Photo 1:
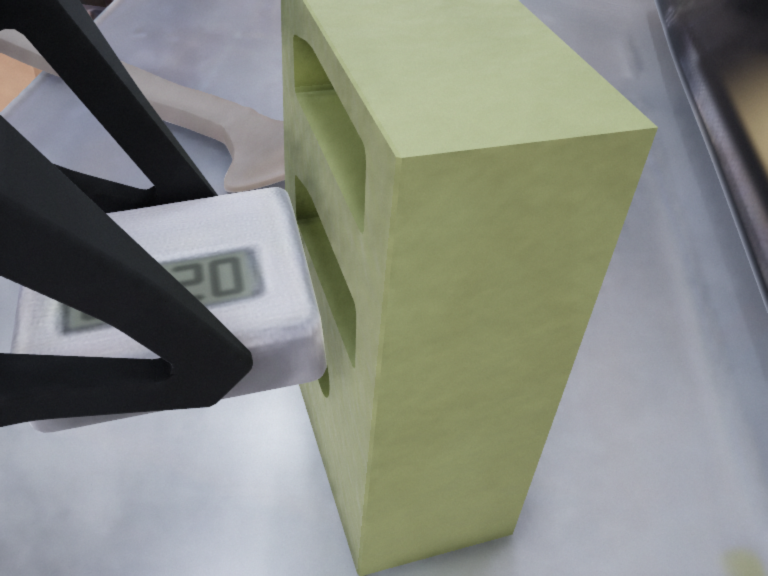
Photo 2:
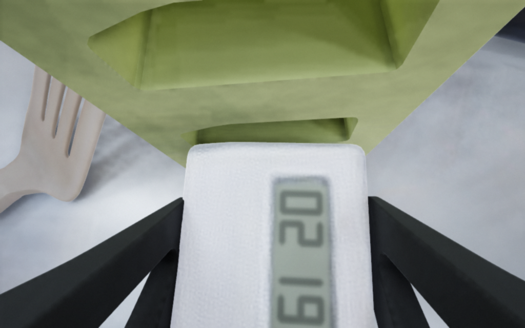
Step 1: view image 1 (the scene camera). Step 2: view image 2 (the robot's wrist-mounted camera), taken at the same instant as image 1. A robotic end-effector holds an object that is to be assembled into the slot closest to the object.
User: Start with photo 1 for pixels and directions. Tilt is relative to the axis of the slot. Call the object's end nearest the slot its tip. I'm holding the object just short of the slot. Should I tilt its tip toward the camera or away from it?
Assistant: Away from the camera.
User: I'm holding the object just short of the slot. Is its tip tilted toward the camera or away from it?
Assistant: Toward the camera.
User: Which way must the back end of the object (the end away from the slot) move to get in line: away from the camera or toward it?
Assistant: Toward it
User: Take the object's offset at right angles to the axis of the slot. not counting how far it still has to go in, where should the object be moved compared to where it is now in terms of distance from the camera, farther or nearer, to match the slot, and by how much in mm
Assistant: farther, 1 mm
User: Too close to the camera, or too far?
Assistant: Too close.
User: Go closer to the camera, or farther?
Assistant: Farther.
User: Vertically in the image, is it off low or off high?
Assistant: Low
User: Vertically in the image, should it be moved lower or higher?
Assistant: Higher
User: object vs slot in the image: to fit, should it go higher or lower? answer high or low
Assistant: high
